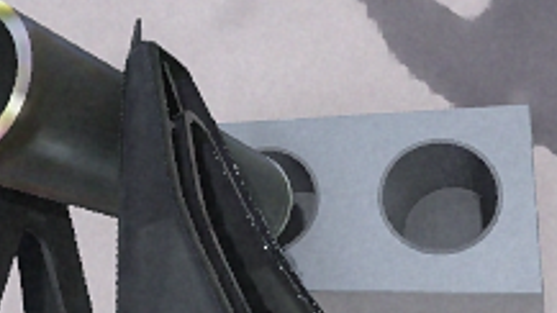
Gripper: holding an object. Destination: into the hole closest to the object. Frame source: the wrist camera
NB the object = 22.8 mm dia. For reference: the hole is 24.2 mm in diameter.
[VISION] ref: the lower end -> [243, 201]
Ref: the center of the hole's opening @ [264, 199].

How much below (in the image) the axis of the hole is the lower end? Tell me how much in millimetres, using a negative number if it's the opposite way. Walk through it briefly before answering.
Lower end at [243, 201], hole at [264, 199]
Gap along the axis ≈ 6.5 mm
Pushed straight in, it lands at [252, 209]
Its miss has a component of 8.5 px toward the bottom of the picture
Scale that way ≈ 4.13 px/mm
Offset = 8.5 / 4.13 = 2.1 mm
Answer: 2.1
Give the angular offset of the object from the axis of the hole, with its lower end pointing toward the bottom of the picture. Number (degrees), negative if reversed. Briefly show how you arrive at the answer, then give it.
Lower end at [243, 201]
50 mm back along its center line: [138, 156]
If it were straight, that would be at [158, 119]
The difference has a component of 32.8 px toward the bottom of the picture
At about 5.24 px/mm, that's 32.8 / 5.24 = 6.3 mm
Its top leans asin(6.3 / 50) = 7° that way, so its lower end points toward the top of the picture
Answer: -7
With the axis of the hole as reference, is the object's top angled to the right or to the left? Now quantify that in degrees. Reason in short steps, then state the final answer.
Lower end at [243, 201]
50 mm back along its center line: [138, 156]
If it were straight, that would be at [158, 119]
The difference has a component of 20.2 px to the left
At about 5.25 px/mm, that's 20.2 / 5.25 = 3.8 mm
Its top leans asin(3.8 / 50) = 4° that way, so its lower end points to the right
Answer: 4 degrees left
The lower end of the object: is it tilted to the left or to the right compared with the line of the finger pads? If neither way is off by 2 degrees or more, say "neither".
neither
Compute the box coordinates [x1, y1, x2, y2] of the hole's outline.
[214, 151, 315, 251]
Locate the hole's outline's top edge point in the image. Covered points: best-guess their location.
[262, 151]
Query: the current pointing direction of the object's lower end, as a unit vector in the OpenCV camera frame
[0.42, 0.26, 0.87]
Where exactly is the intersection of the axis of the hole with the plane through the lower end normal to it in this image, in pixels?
[255, 191]
